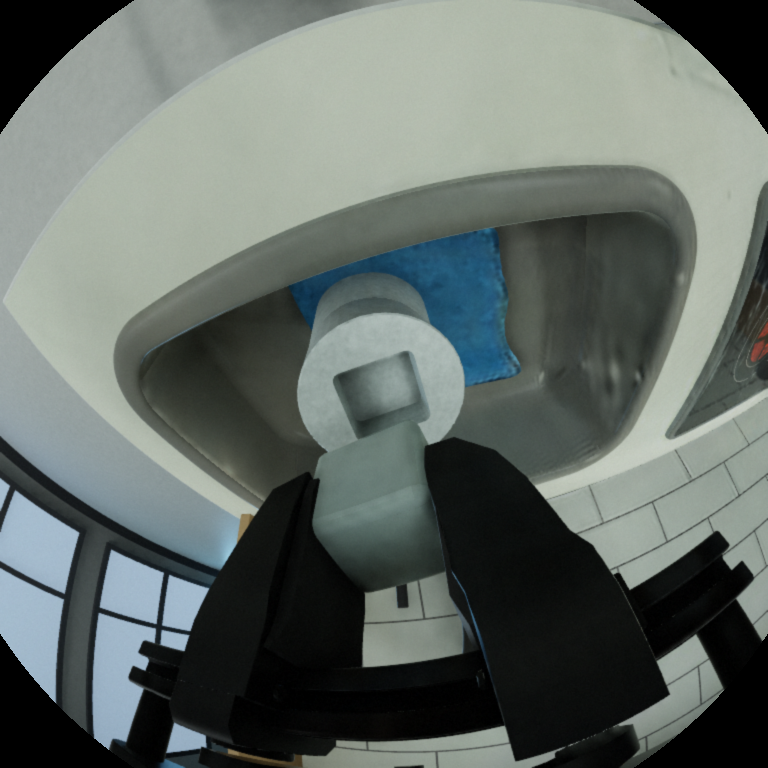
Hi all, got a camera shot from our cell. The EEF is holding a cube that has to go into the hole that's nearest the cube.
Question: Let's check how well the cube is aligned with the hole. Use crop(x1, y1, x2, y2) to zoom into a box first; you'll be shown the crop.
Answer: crop(250, 270, 540, 560)
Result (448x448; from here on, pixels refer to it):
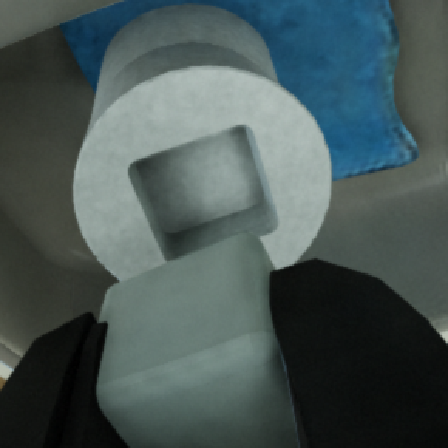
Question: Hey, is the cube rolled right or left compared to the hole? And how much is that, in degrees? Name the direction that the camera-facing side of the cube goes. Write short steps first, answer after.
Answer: Across its leading end, its midline runs from [143, 339] to [284, 283]
Matched to the hole, that would run from [138, 330] to [288, 293]
So it's rolled about 9° left
Answer: 9° left
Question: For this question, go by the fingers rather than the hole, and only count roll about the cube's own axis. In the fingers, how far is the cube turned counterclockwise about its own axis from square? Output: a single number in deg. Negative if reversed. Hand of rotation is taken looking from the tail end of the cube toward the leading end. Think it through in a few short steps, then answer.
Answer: Across its leading end, its midline runs from [143, 339] to [284, 283]
Square in the fingers, that would run from [138, 332] to [287, 291]
So it's rolled about 8° counterclockwise
Answer: 8
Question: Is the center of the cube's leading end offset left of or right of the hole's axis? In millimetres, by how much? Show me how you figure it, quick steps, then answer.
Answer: Leading end at [211, 313], hole at [206, 199]
Gap along the axis ≈ 35.3 mm
Pushed straight in, it lands at [189, 209]
Its miss has a component of 19.4 px left
Scale that way ≈ 4.64 px/mm
Offset = 19.4 / 4.64 = 4.2 mm
Answer: 4.2 mm left
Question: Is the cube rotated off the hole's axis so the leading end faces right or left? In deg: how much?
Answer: 6° right
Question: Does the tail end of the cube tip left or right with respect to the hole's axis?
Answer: Left
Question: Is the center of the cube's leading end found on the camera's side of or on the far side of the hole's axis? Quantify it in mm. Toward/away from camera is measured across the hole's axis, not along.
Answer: 1.3 mm to the far side
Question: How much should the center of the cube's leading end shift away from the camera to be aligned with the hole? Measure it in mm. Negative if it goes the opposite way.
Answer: -1.3
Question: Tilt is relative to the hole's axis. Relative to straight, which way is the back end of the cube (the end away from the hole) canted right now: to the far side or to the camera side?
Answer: Camera side
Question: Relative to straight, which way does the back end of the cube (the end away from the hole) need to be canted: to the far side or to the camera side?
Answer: Far side
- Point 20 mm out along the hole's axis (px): [221, 248]
